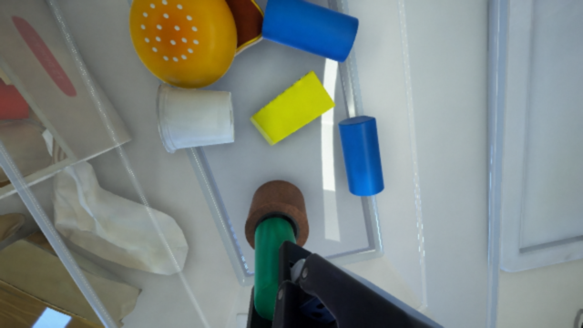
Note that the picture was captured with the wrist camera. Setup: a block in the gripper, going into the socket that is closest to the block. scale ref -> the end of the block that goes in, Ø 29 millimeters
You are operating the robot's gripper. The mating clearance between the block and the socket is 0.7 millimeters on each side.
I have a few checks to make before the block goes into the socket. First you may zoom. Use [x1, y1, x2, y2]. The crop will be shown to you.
[220, 190, 320, 290]
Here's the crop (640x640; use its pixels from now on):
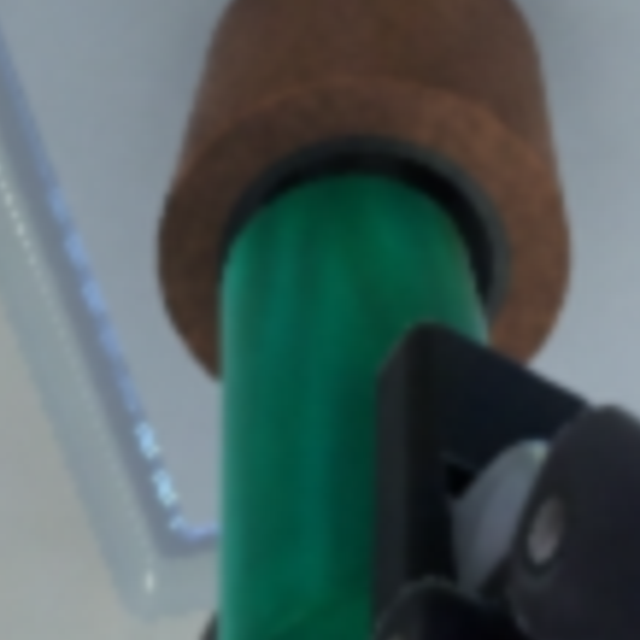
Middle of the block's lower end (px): (346, 279)
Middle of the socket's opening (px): (364, 266)
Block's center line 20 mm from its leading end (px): (357, 392)
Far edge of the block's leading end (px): (340, 383)
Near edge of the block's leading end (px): (352, 170)
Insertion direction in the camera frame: [-0.03, -0.31, 0.95]
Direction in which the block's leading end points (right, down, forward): [-0.12, -0.33, 0.94]
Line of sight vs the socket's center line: 34°
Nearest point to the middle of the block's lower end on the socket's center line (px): (363, 280)
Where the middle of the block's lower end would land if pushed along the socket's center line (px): (347, 264)
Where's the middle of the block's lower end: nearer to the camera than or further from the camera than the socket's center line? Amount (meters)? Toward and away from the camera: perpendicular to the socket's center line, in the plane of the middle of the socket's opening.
Nearer, 0.0001 m
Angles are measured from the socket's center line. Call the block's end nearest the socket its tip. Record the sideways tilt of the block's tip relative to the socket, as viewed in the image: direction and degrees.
Left, 6°
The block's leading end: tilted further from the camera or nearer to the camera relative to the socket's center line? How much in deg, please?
Nearer, 1°
